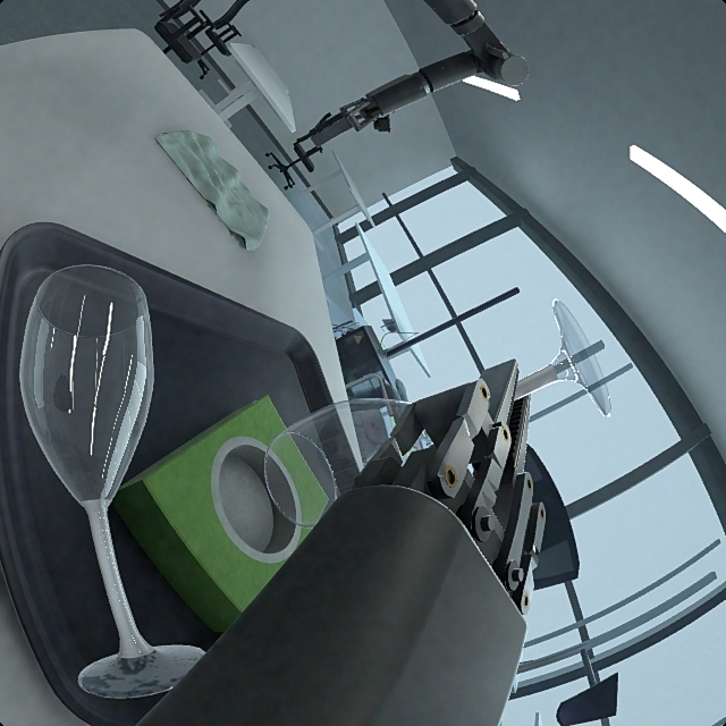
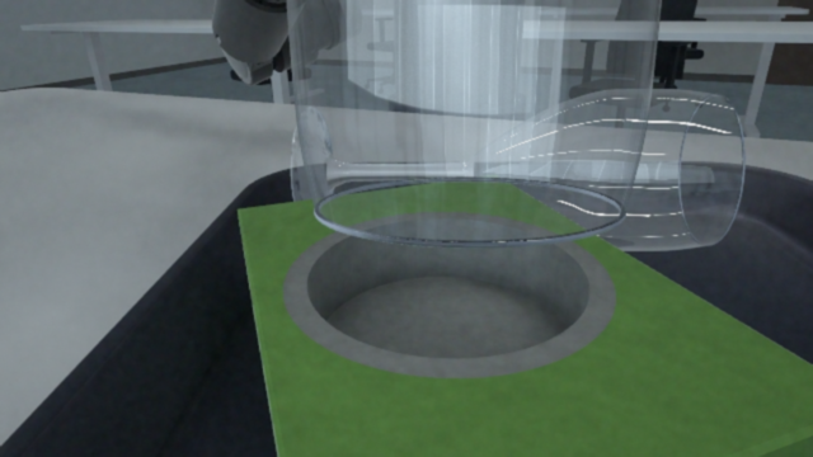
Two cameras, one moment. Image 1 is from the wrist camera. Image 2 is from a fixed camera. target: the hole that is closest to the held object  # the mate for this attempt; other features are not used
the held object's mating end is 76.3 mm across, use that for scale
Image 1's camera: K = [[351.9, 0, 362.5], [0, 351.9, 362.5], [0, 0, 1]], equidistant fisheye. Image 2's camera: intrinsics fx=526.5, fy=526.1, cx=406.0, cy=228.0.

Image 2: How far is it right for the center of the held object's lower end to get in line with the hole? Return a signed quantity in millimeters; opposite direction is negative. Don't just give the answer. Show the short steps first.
Leading end at (465, 206), hole at (445, 271)
Gap along the axis ≈ 27.1 mm
Pushed straight in, it lands at (462, 303)
Its miss has a component of 17.0 px right
Scale that way ≈ 3.65 px/mm
Offset = 17.0 / 3.65 = 4.7 mm
So: -4.7
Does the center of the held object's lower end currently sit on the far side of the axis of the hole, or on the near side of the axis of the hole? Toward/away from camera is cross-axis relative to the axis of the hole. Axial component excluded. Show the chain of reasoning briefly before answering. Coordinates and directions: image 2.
Image 2: leading end at (465, 206), hole at (445, 271)
Image 1: leading end at (302, 479), hole at (261, 498)
Let g be the gap along the axis, d the offset away from image 2's camera, and s the offset to the right in image 2
s ≈ 4.7 mm
In image 2 it looks 15.6 mm out along the axis: 0.88 g + 0.48 d - 0.01 s = 15.6
In image 1 it looks 32.0 mm out along the axis: 0.78 g - 0.62 d + 0.04 s = 32.0
Solving: g = 27.1 mm, d = -17.2 mm
So: Near side
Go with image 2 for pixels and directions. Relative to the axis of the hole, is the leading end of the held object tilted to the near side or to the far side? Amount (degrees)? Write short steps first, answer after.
If it were straight, the held object would be seen about 68° from end-on
It's seen about 78° from end-on
Its back end leans 78 - 68 = 10° to the far side, so its leading end points to the near side
So: Near side, 10 degrees
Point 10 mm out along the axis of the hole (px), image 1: (272, 494)
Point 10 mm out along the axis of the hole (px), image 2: (446, 240)
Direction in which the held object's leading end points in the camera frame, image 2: [0.01, 0.97, 0.26]
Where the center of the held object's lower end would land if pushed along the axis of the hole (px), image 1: (273, 489)
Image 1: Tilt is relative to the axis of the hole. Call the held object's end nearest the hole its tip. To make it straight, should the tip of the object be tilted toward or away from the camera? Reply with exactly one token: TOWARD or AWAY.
TOWARD
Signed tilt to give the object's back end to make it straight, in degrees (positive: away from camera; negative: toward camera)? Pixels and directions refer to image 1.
+9°
